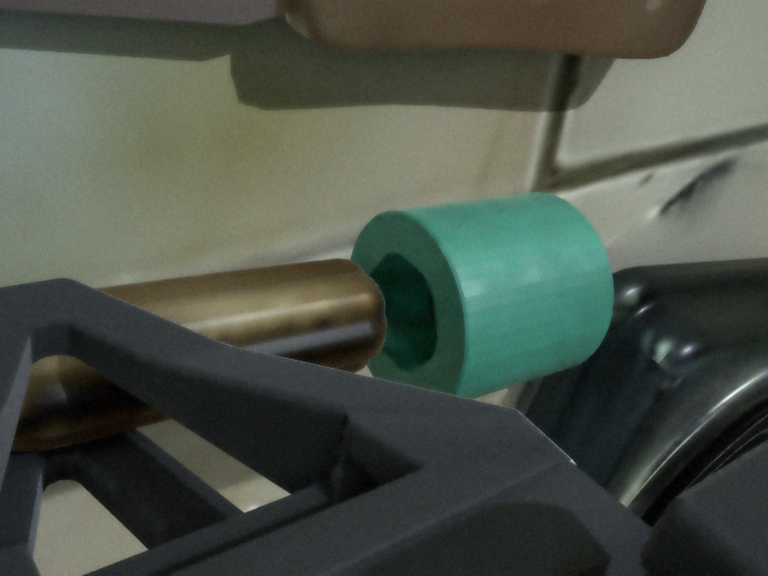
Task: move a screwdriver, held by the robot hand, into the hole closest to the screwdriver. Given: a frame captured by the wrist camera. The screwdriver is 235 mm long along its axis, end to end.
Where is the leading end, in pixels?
(374, 310)

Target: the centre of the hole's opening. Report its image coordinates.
(399, 313)

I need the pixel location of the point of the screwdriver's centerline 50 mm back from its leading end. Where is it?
(108, 358)

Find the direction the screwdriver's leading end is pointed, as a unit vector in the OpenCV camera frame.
[0.85, -0.14, 0.51]

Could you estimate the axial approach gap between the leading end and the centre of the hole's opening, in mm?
7.4 mm

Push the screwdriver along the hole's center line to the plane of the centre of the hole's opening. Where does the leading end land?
(404, 303)

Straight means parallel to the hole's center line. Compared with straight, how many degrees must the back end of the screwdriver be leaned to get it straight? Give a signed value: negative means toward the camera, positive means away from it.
-2°

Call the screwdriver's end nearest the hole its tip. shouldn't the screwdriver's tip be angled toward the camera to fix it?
no

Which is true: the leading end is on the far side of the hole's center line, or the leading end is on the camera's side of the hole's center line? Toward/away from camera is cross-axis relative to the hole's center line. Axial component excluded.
Camera's side

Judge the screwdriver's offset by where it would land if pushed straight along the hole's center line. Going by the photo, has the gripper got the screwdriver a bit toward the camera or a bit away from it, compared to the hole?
A bit toward the camera, 2.5 mm.

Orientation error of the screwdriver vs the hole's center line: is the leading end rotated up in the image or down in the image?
Down

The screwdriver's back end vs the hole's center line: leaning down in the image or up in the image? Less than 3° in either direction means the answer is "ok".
ok
